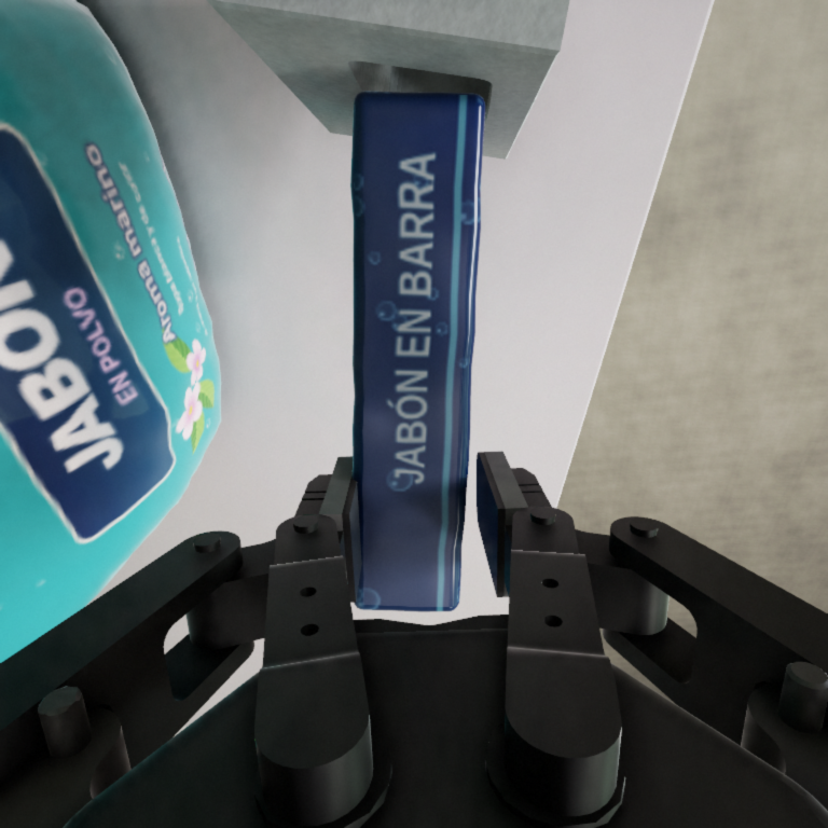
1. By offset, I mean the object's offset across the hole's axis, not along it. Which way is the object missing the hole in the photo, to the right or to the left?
It's missing it to the left.

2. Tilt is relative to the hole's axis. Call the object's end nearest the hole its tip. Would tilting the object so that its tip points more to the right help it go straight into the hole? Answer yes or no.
yes
